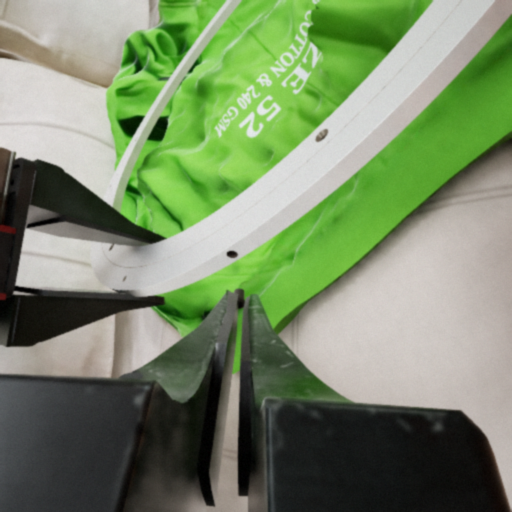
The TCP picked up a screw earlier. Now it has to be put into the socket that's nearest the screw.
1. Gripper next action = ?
Swing the screw's rear end 3° left and 11° to the far side, pivoting on its leading end. Shift the screw 4.3 mm left and 11.8 mm to the near side. Then push it straight in.
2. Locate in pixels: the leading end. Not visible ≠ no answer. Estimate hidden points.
[239, 292]
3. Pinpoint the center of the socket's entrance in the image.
[232, 254]
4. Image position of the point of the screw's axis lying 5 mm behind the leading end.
[239, 301]
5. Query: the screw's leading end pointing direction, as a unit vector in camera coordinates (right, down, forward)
[-0.02, -0.63, 0.77]
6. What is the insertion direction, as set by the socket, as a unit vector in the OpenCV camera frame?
[0.06, -0.77, 0.64]
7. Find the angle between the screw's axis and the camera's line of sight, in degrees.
45
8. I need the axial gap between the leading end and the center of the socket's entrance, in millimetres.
9.1
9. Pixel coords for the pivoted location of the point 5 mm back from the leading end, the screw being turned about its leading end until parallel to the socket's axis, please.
[238, 302]
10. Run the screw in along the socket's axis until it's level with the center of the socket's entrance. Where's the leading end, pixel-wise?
[241, 273]
